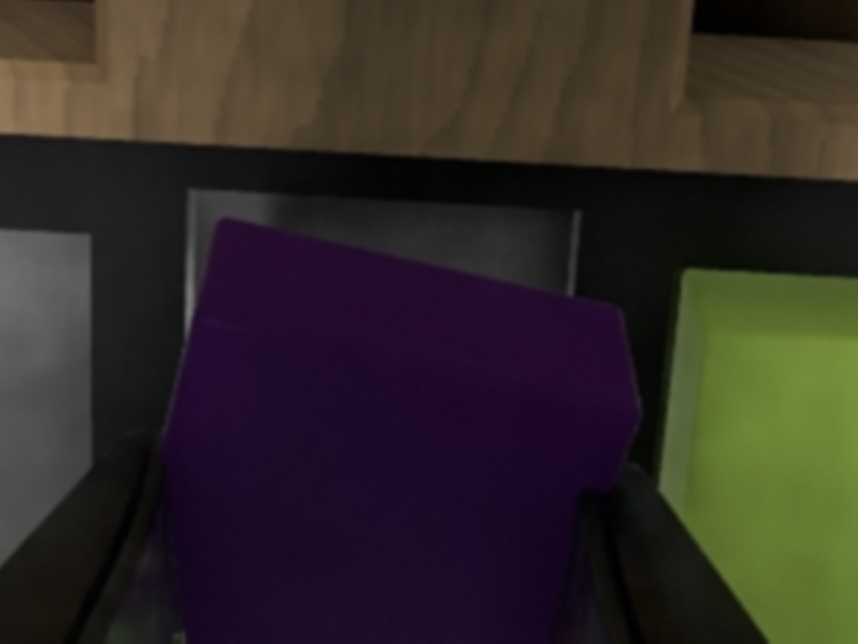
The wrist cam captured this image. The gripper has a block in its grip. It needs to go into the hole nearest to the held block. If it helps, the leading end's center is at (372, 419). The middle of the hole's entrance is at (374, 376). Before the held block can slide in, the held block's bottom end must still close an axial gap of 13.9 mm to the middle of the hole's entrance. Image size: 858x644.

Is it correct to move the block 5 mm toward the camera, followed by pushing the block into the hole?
No. That move goes the wrong way. Tilt the block's tail end 8 degrees toward the camera, pivoting on its leading end. Twist it 12 degrees counterclockwise, as seen from its tail end. Move the block 5 mm away from the camera. Then guide it straight in.
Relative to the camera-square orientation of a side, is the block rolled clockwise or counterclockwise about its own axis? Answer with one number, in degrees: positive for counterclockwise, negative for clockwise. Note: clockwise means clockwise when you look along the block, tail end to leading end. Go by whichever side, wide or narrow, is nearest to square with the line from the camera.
-12
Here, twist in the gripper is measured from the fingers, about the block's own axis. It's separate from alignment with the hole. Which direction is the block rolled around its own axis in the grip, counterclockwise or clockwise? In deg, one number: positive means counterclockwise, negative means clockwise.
-12
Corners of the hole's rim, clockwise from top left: (185, 187), (582, 209), (552, 553), (181, 530)
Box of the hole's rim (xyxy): [181, 187, 582, 553]
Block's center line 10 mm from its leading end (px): (366, 524)
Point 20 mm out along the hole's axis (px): (363, 531)
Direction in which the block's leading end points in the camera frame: [0.04, -0.41, 0.91]
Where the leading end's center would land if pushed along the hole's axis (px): (379, 323)
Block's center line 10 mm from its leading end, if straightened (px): (366, 505)
